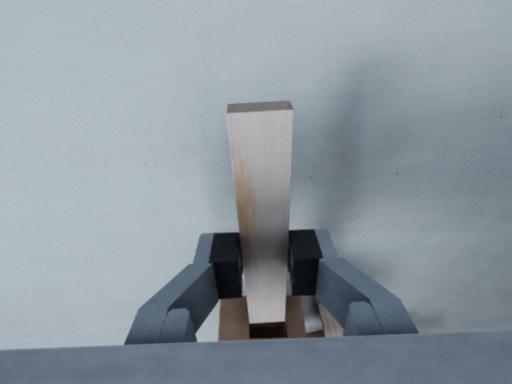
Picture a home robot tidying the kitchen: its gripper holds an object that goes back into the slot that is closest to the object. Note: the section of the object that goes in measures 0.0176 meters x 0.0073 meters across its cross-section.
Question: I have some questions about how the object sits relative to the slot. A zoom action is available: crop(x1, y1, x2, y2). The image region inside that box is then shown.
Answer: crop(200, 224, 360, 384)
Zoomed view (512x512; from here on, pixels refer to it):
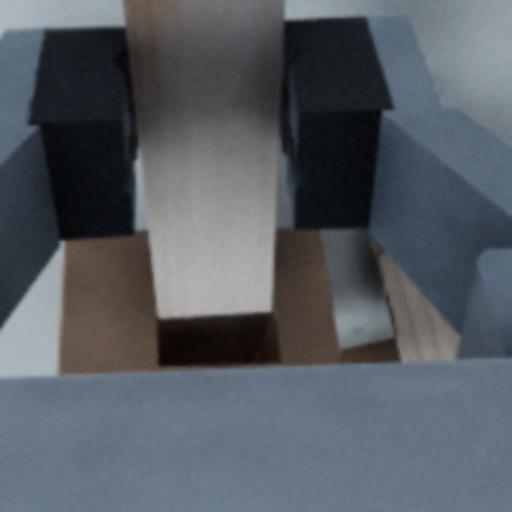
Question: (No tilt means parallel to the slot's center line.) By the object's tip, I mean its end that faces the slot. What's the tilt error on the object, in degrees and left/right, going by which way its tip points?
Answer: 8.5° right
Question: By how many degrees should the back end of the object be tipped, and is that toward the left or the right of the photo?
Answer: 8.5°, toward the right.
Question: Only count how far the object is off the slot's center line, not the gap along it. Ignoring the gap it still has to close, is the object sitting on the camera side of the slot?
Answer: No
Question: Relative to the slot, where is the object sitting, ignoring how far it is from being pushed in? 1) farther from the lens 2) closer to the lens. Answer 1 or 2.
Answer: 1
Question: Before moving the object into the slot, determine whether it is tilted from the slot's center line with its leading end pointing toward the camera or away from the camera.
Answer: toward
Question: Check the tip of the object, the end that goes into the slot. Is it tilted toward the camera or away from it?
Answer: Toward the camera
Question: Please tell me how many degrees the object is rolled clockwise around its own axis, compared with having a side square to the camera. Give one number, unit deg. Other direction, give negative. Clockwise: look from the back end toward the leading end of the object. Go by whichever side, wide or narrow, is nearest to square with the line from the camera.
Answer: -2.4
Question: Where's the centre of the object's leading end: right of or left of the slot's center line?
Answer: left
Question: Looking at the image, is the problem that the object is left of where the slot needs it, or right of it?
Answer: It's left of it.
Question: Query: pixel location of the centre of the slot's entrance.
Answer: (218, 335)
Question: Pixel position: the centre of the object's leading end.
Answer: (213, 293)
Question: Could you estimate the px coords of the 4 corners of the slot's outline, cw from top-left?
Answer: (156, 308), (275, 305), (281, 363), (158, 366)
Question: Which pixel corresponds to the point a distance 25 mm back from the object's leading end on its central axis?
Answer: (210, 198)
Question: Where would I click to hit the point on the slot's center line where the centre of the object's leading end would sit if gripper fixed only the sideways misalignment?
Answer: (219, 331)
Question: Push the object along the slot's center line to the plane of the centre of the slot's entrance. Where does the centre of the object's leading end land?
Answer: (212, 296)
